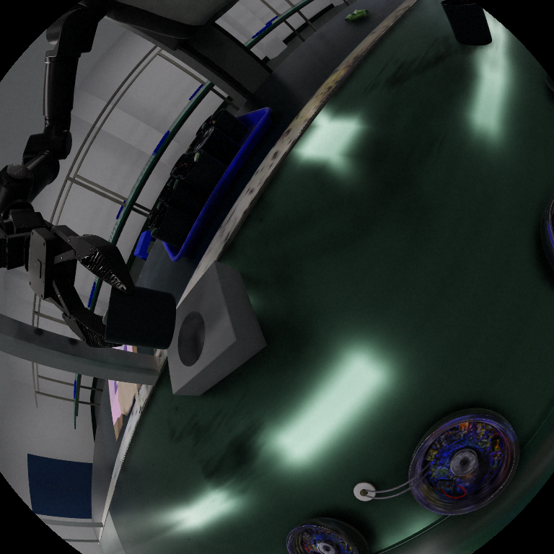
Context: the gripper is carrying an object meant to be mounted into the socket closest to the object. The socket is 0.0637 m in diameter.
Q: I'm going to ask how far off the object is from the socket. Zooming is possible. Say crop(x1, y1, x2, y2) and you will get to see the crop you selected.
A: crop(70, 270, 220, 420)
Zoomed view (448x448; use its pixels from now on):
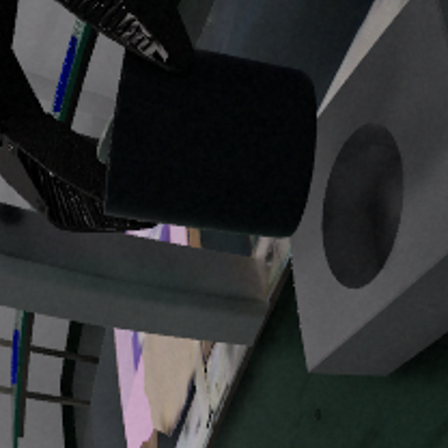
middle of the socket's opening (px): [358, 204]
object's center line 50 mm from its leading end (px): [163, 132]
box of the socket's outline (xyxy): [322, 122, 403, 288]
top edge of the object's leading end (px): [305, 72]
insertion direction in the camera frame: [0.65, 0.31, 0.69]
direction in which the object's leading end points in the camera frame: [0.75, 0.21, 0.62]
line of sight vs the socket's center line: 62°
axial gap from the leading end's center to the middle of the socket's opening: 26 mm
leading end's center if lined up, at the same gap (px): [296, 192]
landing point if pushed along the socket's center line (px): [354, 168]

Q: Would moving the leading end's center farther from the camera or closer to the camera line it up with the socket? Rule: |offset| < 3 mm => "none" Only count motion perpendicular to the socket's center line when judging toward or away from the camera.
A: closer

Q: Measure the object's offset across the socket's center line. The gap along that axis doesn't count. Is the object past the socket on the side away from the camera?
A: Yes

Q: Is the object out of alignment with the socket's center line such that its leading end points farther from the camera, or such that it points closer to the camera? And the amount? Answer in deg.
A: closer, 8°

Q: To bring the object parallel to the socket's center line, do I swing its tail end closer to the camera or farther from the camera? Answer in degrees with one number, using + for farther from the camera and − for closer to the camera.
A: -8

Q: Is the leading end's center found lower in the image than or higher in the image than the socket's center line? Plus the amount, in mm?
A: higher, 13 mm

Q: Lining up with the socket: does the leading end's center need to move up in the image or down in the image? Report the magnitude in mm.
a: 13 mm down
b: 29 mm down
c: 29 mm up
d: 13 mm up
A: a

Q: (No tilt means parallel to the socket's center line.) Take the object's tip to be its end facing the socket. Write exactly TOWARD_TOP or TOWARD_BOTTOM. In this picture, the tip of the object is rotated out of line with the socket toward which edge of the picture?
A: TOWARD_TOP

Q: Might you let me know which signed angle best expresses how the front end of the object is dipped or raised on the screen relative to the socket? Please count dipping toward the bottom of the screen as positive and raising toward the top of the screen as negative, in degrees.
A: -5°
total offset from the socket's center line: 16 mm
